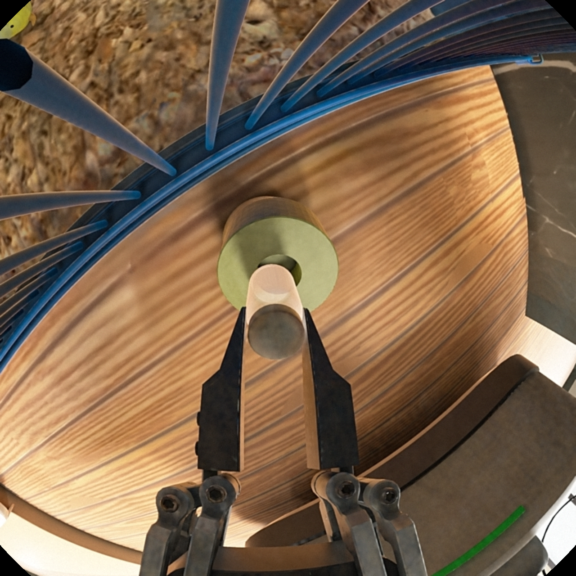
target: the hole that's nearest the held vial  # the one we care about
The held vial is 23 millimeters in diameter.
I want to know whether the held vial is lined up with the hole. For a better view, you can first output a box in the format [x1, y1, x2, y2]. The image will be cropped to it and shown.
[170, 190, 400, 420]
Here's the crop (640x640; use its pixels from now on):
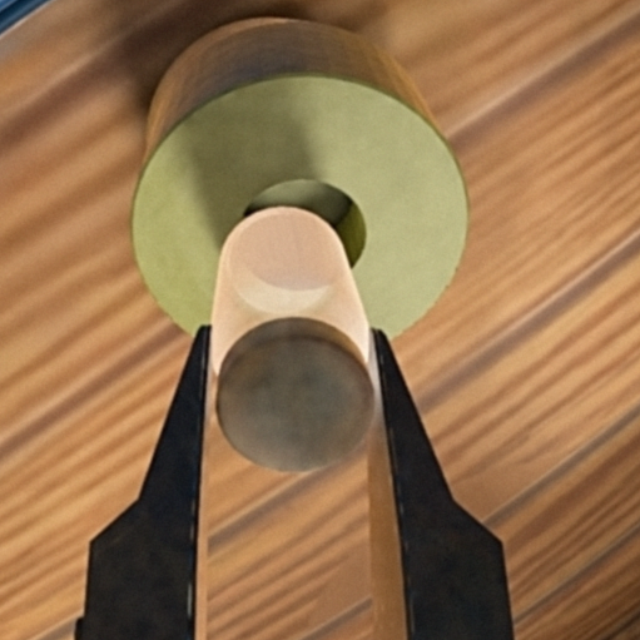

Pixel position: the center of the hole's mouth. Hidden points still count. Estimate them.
x=301, y=237

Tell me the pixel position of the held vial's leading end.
x=282, y=264

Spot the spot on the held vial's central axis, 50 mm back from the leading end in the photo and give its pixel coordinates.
x=295, y=403

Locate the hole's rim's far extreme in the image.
x=306, y=290

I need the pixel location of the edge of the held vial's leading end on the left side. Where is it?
x=221, y=270

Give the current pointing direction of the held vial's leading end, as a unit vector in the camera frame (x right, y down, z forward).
[-0.09, -0.35, 0.93]

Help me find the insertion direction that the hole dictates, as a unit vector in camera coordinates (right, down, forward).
[-0.09, -0.56, 0.82]

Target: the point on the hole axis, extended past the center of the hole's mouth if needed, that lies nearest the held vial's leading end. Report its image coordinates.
x=303, y=253

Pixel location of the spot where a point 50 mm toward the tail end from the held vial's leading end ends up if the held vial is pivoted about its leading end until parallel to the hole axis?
x=299, y=473

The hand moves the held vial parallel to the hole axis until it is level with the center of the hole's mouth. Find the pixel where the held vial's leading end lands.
x=281, y=248

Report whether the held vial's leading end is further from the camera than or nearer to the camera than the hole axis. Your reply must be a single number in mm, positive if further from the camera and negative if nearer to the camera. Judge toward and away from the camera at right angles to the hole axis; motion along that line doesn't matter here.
1.9

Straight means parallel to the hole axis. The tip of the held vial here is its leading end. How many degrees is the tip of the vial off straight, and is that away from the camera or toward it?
13.7°, away from the camera
